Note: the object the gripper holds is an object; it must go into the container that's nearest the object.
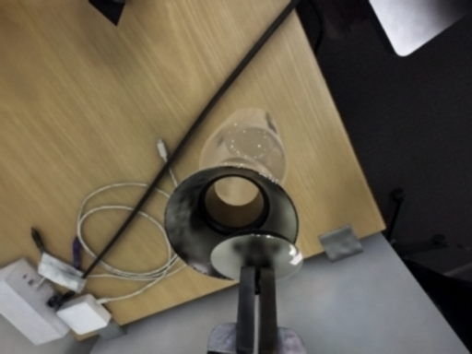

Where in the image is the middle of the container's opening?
[231, 228]
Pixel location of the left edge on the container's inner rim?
[167, 222]
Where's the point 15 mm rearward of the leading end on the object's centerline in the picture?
[256, 275]
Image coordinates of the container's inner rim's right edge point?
[296, 235]
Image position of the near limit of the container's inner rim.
[235, 168]
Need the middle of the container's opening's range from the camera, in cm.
15.7 cm
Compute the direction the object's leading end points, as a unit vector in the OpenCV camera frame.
[0.05, -0.67, 0.74]
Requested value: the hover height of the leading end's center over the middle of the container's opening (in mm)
10.3
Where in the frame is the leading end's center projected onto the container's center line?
[229, 239]
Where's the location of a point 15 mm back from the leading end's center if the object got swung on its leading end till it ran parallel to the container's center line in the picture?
[255, 269]
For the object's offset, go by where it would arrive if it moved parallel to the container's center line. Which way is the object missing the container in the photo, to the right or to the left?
It's missing it to the right.
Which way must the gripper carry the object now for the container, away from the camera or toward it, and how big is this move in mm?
Toward the camera, 6.0 mm.
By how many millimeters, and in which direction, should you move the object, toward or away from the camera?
6.0 mm toward the camera
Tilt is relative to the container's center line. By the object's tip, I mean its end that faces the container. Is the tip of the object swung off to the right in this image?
No.
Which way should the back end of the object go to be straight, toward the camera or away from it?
Toward the camera, by 19°.
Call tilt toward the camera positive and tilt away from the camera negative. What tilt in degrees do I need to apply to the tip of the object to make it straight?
-19°
